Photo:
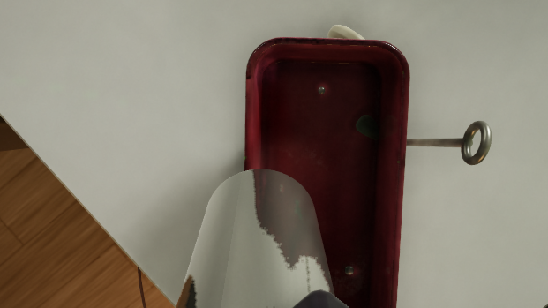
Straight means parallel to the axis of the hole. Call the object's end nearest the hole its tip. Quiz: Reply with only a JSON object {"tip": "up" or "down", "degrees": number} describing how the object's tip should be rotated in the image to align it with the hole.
{"tip": "down", "degrees": 14.5}
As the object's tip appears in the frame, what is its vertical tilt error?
Tip tilted up
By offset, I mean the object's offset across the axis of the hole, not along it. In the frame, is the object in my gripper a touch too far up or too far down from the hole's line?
down
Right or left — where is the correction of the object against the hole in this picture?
Right
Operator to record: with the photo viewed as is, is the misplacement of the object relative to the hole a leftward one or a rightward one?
Leftward
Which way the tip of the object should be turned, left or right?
It should be turned to the right.
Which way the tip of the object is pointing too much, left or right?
It points too much to the left.
